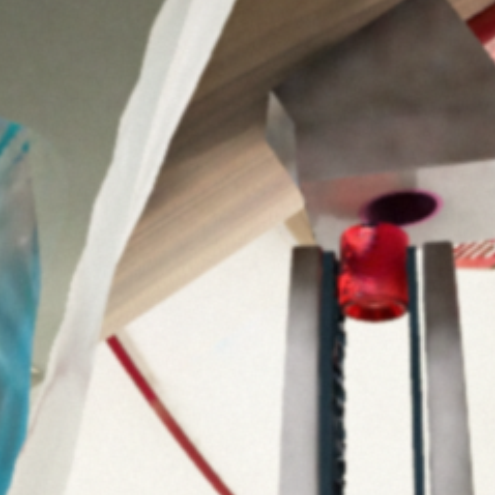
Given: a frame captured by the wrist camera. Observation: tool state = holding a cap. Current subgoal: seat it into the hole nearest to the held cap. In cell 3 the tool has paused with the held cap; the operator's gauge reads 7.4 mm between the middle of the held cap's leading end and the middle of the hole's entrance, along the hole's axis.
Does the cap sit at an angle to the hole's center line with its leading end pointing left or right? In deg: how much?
Right, 6°
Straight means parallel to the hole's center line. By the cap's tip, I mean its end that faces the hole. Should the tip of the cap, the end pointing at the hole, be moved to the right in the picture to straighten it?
No
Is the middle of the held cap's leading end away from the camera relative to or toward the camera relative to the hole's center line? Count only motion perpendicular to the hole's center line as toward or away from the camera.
Toward
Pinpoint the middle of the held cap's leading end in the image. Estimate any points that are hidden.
[374, 239]
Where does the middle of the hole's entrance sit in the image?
[400, 210]
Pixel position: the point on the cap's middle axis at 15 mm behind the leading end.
[374, 305]
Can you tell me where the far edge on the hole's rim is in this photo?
[402, 225]
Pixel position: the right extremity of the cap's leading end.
[409, 237]
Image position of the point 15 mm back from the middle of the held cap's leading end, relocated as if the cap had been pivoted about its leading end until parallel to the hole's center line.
[383, 306]
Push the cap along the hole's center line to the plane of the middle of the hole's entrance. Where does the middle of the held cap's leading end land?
[370, 207]
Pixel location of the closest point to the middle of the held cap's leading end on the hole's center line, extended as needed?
[405, 240]
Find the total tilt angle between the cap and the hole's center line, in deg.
8°
